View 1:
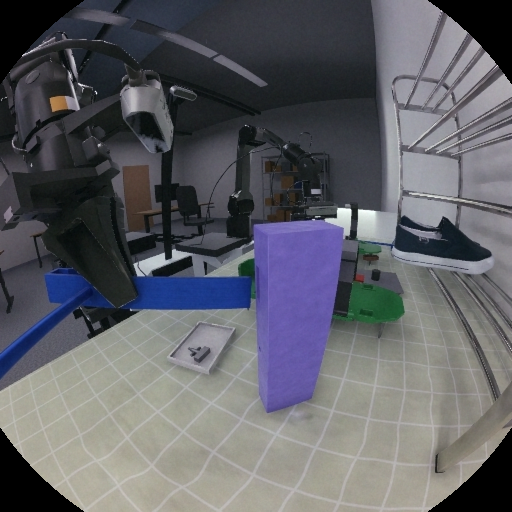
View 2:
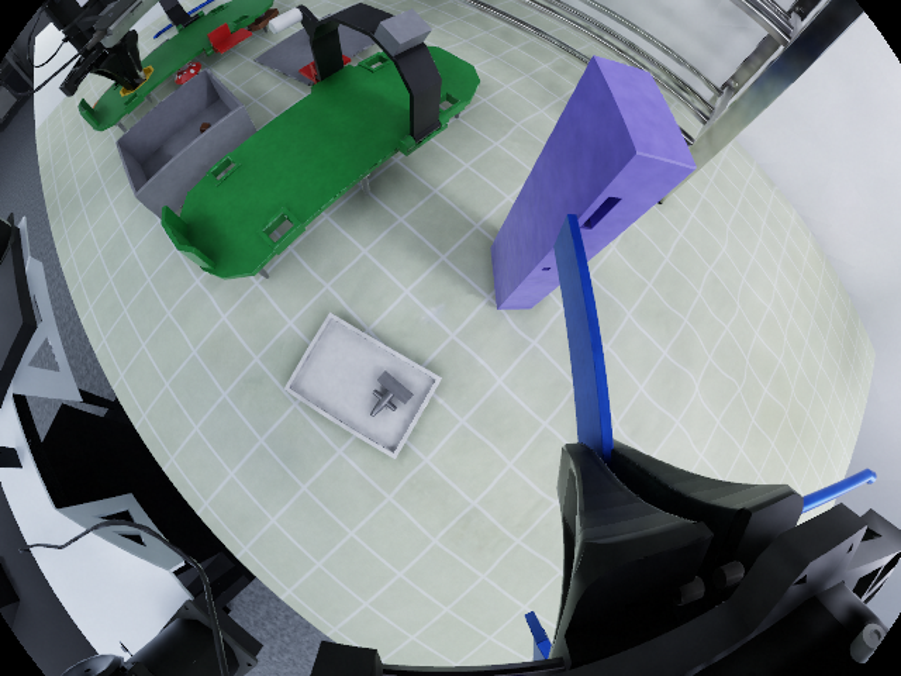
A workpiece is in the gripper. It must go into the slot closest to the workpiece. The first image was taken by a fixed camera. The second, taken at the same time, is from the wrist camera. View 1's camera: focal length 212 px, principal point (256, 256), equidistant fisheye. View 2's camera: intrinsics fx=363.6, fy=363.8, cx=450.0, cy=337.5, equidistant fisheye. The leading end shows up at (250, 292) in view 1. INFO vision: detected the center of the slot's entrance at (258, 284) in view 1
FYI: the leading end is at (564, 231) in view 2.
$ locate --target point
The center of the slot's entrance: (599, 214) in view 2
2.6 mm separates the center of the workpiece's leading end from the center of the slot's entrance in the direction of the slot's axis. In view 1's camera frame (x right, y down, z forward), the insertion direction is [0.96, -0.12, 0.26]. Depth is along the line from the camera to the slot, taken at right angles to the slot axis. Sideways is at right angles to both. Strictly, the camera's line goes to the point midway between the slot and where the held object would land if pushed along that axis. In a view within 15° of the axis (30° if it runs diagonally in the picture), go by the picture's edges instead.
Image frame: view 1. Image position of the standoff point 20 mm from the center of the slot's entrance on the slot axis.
(228, 289)
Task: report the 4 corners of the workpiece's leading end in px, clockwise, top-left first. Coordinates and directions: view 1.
(250, 276), (252, 277), (250, 308), (249, 305)
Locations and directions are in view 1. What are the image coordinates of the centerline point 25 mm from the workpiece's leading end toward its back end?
(216, 293)
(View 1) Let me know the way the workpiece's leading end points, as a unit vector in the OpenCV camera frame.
[0.97, 0.01, 0.26]
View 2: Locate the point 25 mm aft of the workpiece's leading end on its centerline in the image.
(574, 285)
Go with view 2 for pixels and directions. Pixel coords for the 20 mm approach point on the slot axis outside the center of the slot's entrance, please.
(610, 260)
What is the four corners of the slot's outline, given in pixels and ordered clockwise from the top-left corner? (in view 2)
(608, 196), (622, 198), (591, 229), (579, 228)
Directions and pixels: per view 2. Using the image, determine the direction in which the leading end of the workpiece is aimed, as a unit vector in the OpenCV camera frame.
[-0.03, -0.95, 0.31]
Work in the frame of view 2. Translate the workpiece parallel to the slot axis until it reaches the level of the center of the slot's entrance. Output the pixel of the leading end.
(563, 225)
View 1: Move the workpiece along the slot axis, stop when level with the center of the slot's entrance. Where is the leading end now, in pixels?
(253, 291)
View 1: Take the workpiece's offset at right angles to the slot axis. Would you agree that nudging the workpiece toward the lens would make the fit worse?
No
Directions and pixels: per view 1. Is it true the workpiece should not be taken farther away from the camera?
Yes
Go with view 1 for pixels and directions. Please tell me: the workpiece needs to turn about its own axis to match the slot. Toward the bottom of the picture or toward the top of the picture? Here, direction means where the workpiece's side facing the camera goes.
Down
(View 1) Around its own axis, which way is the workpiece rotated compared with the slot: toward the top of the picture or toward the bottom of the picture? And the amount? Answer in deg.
Up, 7.9°
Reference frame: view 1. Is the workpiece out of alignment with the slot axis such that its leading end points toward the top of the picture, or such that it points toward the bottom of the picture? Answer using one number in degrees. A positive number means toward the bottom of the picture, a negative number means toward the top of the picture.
7.4
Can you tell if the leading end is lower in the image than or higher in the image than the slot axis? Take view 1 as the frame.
Lower
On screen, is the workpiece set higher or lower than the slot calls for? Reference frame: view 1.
lower
